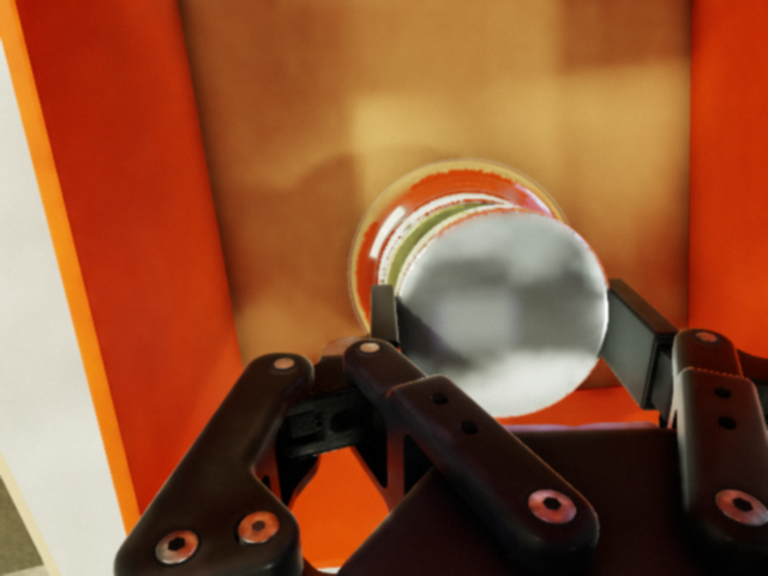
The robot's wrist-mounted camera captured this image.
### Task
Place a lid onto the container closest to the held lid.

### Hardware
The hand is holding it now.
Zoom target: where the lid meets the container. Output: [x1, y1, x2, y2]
[318, 50, 768, 500]
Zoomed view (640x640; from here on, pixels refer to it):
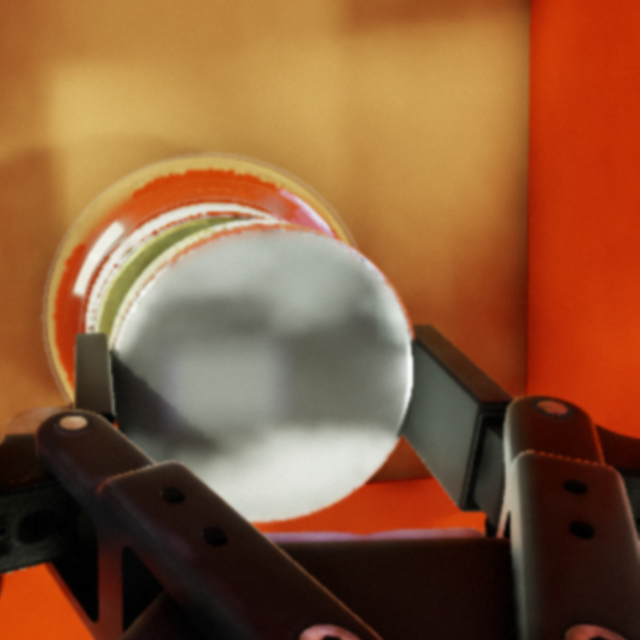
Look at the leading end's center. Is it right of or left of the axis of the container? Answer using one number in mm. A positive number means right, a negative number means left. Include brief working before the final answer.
Leading end at (251, 365), container at (219, 344)
Gap along the axis ≈ 2.7 mm
Pushed straight on, it lands at (249, 362)
Its miss has a component of 30.3 px right
Scale that way ≈ 4.5 px/mm
Offset = 30.3 / 4.5 = 6.7 mm
Answer: 6.7
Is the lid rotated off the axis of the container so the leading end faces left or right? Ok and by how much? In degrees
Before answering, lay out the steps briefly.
Leading end at (251, 365)
10 mm back along its center line: (260, 376)
If it were straight, that would be at (260, 377)
The difference has a component of 0.6 px right
At about 4.84 px/mm, that's 0.6 / 4.84 = 0.1 mm
Its rear end leans asin(0.1 / 10) = 1° that way, so its leading end points left
Answer: left, 1°
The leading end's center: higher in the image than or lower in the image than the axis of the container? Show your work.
Leading end at (251, 365), container at (219, 344)
Gap along the axis ≈ 2.7 mm
Pushed straight on, it lands at (249, 362)
Its miss has a component of 17.9 px down in the image
Scale that way ≈ 4.36 px/mm
Offset = 17.9 / 4.36 = 4.1 mm
Answer: lower
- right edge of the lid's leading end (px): (396, 366)
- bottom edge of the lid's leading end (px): (246, 501)
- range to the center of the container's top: 17.4 cm
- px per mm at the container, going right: 4.5
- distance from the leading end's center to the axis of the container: 7.9 mm
